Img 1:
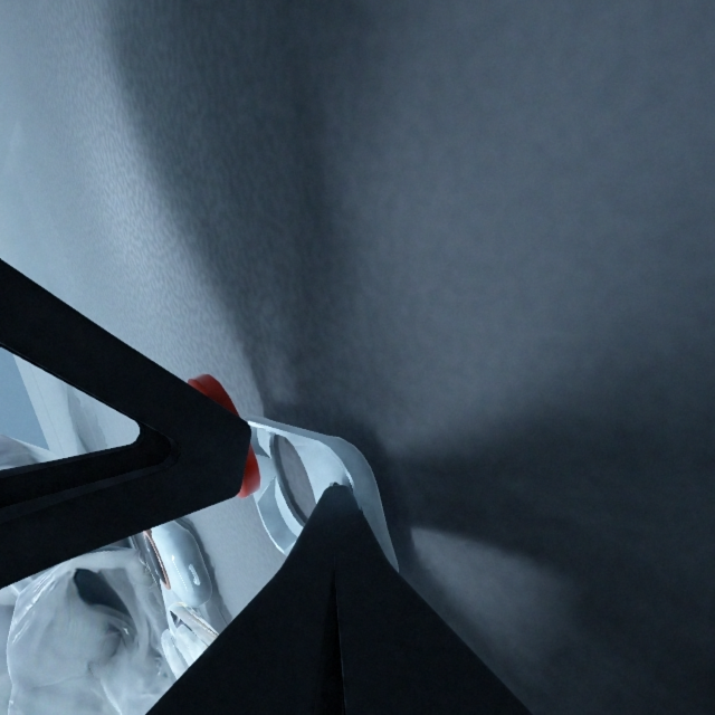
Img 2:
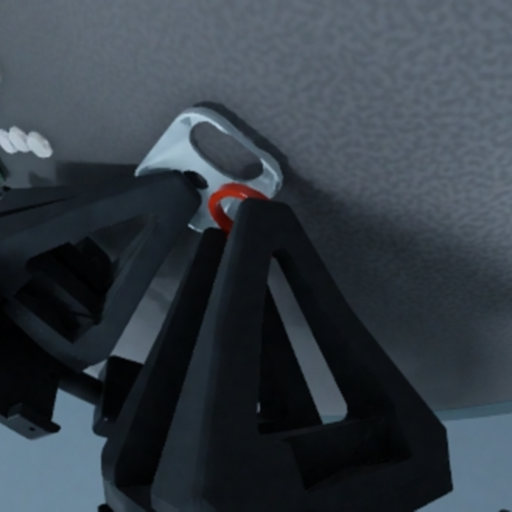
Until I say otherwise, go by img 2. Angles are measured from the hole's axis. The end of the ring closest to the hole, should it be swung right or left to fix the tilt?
It should be swung left.

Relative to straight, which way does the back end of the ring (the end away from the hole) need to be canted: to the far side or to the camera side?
Far side

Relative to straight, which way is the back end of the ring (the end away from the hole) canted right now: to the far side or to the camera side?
Camera side

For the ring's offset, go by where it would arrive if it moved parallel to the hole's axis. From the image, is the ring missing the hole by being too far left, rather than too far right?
No
